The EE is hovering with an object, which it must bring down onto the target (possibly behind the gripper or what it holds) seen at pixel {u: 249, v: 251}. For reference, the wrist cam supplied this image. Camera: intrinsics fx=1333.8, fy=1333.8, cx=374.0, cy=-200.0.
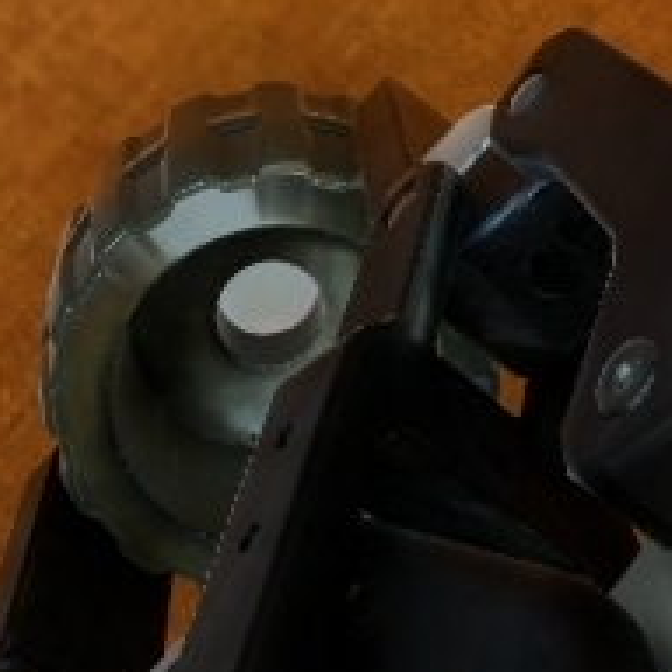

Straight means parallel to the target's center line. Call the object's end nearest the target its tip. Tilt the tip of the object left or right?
Right

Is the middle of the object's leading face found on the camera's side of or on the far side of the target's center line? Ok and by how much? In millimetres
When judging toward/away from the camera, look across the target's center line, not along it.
2 mm to the far side

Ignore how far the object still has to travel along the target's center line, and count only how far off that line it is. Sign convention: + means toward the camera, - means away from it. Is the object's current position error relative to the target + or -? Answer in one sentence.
The error is -.

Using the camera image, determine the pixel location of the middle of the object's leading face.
[267, 282]

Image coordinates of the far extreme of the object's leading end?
[224, 478]

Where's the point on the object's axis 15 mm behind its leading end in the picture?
[272, 331]

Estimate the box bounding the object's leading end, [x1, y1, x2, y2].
[55, 78, 470, 478]

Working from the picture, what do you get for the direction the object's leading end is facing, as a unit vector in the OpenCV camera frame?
[-0.12, -0.09, 0.99]

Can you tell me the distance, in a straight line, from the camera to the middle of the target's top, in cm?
21.3 cm

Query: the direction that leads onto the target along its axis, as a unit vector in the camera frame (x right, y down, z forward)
[-0.01, 0.00, 1.00]

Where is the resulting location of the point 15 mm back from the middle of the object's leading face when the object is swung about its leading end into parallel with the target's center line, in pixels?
[260, 322]

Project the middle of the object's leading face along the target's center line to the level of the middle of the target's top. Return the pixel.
[270, 268]

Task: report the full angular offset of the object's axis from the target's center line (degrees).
8
